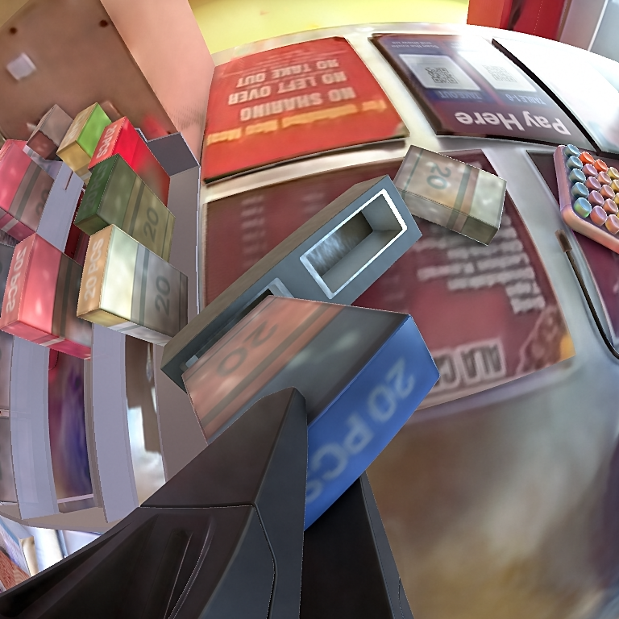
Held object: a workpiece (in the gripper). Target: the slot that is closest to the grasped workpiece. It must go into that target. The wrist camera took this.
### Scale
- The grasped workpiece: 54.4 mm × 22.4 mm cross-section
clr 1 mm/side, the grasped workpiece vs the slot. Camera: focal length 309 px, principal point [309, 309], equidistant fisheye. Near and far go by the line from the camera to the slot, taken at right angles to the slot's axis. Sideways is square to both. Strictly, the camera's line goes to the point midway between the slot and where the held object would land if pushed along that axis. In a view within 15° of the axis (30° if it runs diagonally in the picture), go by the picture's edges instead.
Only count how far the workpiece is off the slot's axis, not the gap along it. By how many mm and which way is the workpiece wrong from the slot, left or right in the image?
4.2 mm left

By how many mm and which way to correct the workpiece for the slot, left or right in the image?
4.2 mm right

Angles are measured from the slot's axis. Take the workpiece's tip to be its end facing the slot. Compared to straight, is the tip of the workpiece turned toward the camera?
No

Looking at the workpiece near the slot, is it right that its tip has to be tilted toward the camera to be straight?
Yes

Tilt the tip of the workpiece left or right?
Right

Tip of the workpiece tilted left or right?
Left

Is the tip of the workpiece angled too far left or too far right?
Too far left

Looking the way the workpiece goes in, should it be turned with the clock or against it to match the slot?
Against it
